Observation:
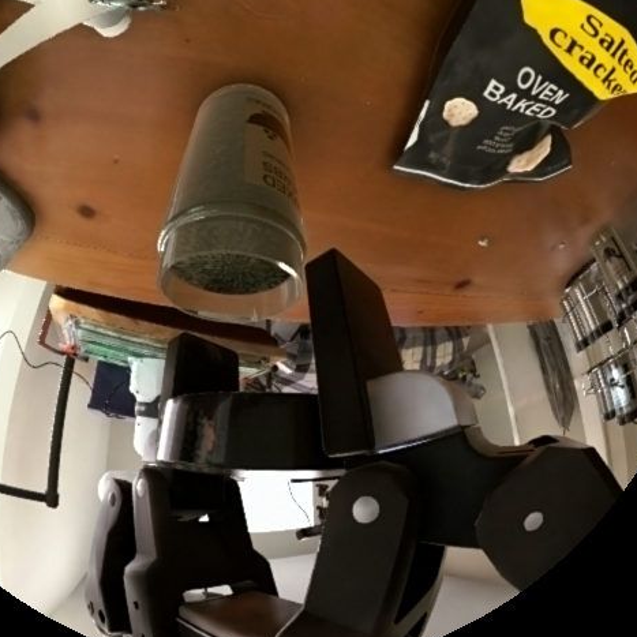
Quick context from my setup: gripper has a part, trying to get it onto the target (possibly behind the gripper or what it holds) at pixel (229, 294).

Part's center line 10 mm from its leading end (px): (267, 465)
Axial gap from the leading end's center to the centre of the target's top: 34.0 mm
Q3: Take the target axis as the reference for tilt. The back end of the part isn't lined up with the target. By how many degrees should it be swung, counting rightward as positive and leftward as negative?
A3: +3°
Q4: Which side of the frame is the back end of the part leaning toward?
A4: Left
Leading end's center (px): (268, 421)
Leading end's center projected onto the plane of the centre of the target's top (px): (266, 286)
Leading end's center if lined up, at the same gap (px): (223, 422)
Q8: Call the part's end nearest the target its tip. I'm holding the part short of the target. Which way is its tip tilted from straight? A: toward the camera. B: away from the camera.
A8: B
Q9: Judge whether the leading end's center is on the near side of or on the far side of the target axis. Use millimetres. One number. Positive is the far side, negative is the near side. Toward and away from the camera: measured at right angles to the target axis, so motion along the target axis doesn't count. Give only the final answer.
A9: -4.4
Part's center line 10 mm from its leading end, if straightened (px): (269, 465)
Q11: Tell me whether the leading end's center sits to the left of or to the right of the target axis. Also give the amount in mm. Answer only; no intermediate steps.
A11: Right, 9.8 mm
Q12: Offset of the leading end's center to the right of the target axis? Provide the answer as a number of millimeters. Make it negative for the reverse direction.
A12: 9.8
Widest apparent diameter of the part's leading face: 212 px
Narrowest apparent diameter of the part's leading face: 46 px
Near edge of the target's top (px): (225, 249)
